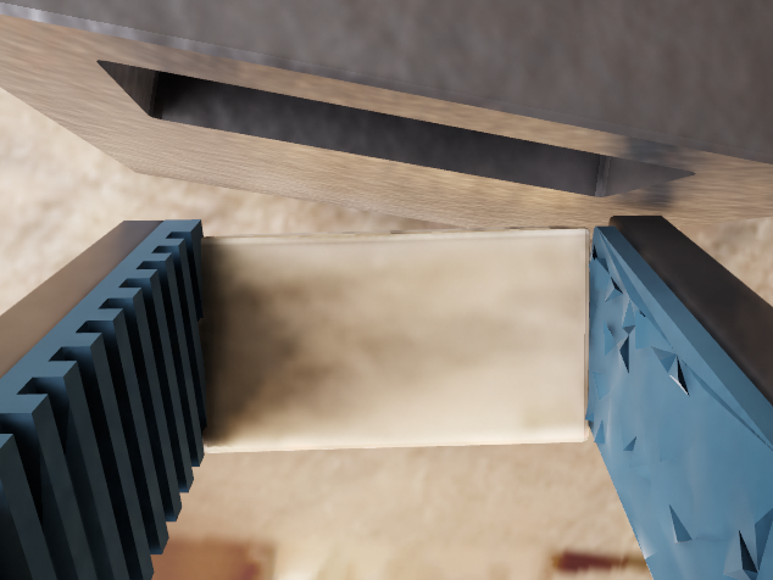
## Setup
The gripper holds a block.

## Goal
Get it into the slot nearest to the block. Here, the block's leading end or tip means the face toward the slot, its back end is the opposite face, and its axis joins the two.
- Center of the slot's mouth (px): [402, 143]
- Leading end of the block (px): [392, 229]
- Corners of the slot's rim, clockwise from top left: [93, 58], [701, 173], [603, 198], [149, 117]
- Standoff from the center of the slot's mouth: 6 mm
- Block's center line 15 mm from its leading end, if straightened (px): [374, 353]
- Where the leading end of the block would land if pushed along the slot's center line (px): [399, 182]

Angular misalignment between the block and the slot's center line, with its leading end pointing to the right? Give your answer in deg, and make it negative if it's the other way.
-10

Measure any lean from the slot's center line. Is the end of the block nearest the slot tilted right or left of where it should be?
left

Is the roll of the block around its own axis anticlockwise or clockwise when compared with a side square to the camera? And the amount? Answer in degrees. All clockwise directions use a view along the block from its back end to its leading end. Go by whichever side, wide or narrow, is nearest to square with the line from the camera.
2° anticlockwise

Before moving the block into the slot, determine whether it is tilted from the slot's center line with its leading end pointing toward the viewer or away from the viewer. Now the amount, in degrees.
6° toward

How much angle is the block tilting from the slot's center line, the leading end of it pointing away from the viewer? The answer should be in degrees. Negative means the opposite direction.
-6

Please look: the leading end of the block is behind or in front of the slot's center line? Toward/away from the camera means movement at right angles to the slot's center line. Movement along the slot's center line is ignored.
Behind

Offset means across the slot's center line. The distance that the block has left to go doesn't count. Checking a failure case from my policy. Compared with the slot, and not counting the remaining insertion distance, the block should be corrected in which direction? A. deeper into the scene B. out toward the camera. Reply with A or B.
B

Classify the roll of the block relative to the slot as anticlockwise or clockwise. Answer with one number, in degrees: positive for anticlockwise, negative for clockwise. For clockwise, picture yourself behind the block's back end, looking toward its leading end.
10

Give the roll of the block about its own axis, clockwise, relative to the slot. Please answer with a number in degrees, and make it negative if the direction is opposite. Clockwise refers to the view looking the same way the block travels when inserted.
-10
